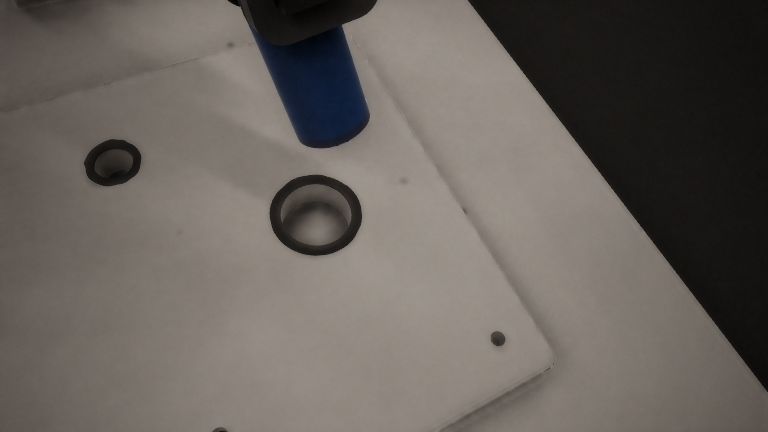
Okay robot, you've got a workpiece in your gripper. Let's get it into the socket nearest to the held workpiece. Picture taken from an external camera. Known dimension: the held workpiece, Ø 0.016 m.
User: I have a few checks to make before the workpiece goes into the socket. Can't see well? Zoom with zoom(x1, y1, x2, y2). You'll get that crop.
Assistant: zoom(180, 20, 500, 340)
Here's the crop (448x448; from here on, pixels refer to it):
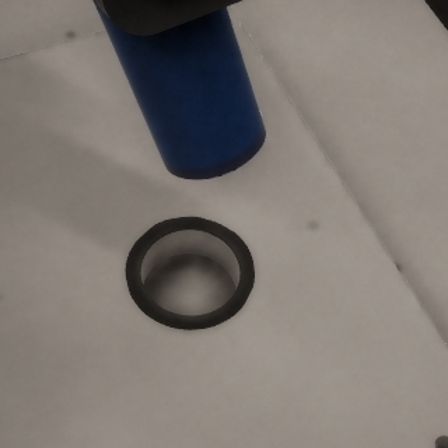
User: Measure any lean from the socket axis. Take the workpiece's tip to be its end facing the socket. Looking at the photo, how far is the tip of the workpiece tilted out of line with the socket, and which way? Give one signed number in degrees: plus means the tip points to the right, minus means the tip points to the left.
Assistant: 22°
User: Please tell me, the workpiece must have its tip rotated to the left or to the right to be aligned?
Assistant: To the left.
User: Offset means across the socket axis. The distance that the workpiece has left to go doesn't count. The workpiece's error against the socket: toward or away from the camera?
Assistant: Away
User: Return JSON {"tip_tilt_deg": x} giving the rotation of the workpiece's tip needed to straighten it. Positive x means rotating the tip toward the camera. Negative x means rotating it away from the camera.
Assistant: {"tip_tilt_deg": -19}
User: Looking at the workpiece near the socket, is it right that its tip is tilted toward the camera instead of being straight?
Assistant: Yes
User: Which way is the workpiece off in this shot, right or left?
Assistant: It's off to the right.
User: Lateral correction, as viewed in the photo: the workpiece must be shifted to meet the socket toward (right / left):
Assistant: Left
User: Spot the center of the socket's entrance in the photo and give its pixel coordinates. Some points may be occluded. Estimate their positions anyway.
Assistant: (190, 270)
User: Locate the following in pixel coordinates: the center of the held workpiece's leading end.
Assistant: (215, 148)
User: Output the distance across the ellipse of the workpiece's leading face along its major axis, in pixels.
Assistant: 107 px
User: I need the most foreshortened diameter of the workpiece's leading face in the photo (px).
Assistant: 57 px
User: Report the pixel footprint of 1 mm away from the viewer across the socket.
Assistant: 5.2
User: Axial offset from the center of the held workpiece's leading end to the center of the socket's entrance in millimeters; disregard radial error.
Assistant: 23 mm
